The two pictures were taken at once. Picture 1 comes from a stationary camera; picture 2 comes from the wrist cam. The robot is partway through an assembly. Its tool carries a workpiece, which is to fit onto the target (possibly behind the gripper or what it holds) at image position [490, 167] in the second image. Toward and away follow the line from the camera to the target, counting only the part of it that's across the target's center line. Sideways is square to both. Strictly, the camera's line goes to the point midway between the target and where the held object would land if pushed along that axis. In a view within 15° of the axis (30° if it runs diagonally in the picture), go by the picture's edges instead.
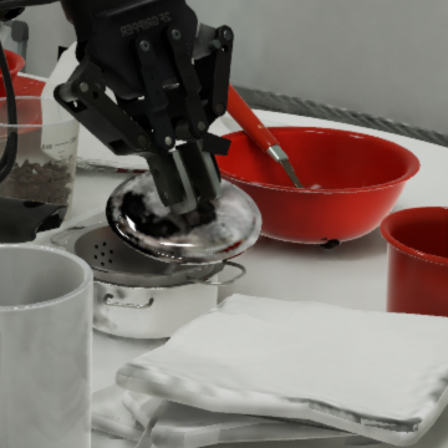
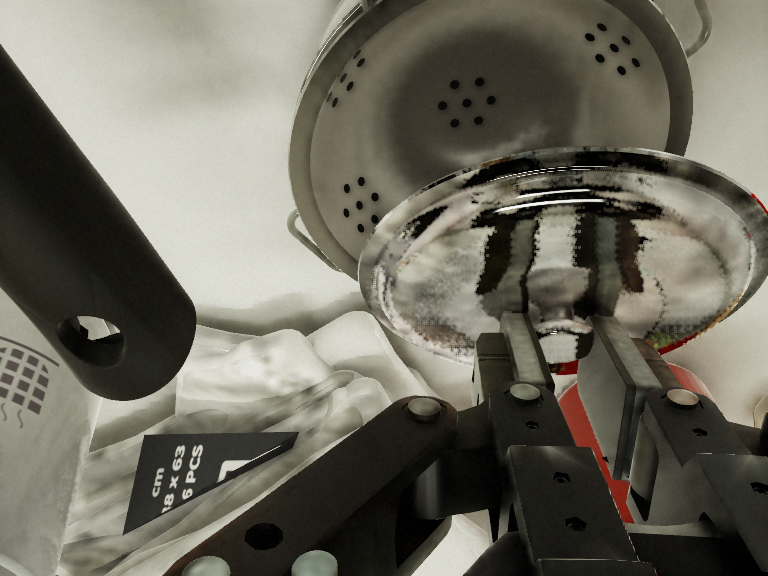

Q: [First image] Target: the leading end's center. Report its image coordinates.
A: (184, 215)

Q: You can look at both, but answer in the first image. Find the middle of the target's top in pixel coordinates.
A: (145, 245)

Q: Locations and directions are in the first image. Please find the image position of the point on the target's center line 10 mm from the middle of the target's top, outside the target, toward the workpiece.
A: (146, 230)

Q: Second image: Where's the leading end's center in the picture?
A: (553, 282)

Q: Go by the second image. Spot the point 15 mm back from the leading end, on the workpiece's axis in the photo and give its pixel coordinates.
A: (558, 336)

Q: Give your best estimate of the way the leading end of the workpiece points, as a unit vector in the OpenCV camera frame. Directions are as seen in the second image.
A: [0.05, -0.85, 0.52]

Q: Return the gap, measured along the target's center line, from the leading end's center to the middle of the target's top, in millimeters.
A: 22 mm

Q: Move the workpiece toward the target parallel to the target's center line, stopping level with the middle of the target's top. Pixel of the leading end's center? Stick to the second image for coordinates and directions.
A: (531, 226)

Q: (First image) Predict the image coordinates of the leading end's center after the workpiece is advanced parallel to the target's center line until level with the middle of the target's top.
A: (183, 249)

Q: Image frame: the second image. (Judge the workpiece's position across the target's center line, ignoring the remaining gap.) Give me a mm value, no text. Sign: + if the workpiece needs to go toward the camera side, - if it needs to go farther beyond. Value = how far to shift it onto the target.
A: 24

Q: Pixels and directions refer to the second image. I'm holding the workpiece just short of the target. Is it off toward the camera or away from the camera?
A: It's off away from the camera.

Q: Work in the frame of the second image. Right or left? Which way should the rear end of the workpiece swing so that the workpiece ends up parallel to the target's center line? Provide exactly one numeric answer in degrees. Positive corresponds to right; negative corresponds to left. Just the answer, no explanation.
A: +13

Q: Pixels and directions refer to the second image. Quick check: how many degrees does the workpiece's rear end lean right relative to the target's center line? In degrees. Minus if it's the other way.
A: -13

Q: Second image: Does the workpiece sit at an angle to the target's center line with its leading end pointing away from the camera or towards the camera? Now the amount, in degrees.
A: Towards, 11°

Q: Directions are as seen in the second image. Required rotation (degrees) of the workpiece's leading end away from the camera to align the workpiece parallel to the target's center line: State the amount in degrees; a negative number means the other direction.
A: +11

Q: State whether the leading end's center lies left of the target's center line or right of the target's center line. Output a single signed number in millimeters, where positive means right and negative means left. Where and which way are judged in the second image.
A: +4
